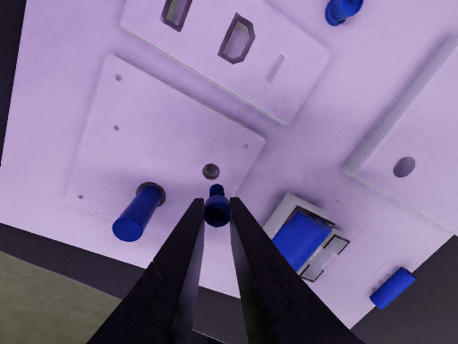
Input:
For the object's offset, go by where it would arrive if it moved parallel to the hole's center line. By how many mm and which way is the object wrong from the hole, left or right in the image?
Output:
3.9 mm right
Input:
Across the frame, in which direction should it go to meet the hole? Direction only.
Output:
left
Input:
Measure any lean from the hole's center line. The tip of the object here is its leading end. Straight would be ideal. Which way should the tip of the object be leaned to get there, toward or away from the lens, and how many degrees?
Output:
Toward the lens, 3°
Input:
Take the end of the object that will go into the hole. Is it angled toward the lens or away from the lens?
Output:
Away from the lens
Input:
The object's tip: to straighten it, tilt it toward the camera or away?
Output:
Toward, by 3°.
